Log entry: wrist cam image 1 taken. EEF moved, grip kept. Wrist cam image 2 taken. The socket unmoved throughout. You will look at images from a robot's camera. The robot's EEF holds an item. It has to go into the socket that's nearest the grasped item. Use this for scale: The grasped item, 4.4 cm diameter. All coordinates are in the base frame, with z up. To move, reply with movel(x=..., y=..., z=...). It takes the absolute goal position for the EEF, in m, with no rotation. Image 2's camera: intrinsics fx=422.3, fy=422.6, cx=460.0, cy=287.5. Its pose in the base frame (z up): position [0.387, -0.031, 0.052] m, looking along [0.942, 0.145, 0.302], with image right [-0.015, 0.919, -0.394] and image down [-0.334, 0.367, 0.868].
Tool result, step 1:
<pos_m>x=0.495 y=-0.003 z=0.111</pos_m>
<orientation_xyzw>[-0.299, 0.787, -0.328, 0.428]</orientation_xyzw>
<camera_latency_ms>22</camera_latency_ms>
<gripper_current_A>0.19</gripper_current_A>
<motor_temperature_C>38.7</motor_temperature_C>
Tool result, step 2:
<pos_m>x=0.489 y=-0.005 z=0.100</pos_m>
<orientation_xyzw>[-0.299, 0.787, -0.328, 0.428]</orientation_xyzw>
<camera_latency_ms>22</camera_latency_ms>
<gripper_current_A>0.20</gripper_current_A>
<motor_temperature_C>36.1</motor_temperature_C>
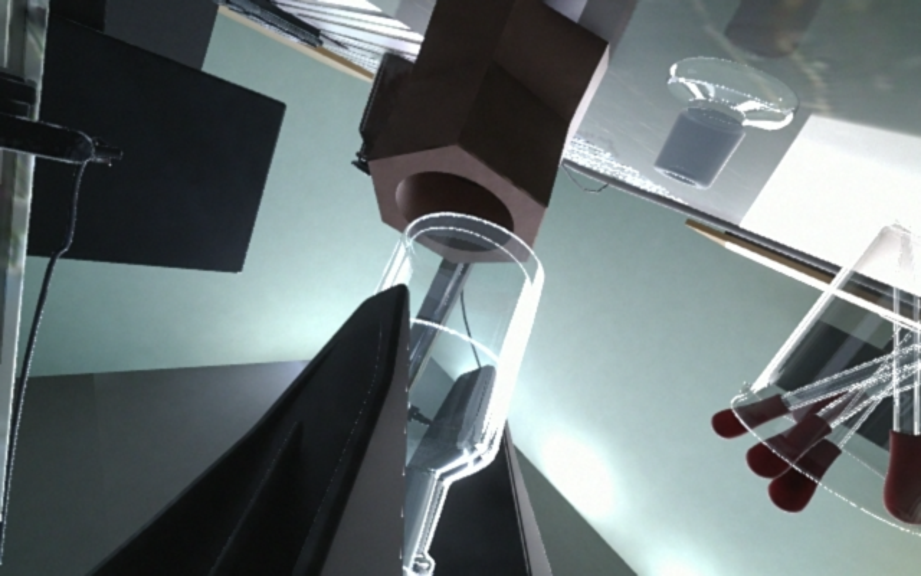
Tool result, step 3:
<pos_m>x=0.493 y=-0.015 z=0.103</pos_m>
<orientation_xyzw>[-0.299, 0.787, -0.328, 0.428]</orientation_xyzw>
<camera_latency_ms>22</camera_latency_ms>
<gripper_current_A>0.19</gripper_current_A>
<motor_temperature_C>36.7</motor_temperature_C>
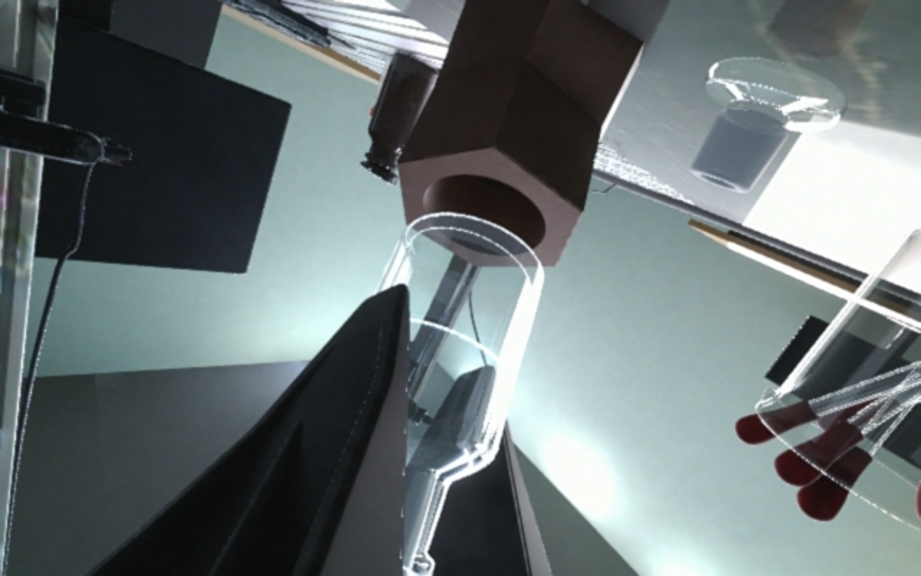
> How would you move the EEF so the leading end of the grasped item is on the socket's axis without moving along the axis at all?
movel(x=0.504, y=-0.014, z=0.113)

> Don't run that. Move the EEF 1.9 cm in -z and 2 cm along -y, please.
movel(x=0.493, y=-0.035, z=0.084)

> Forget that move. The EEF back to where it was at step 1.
movel(x=0.495, y=-0.003, z=0.111)
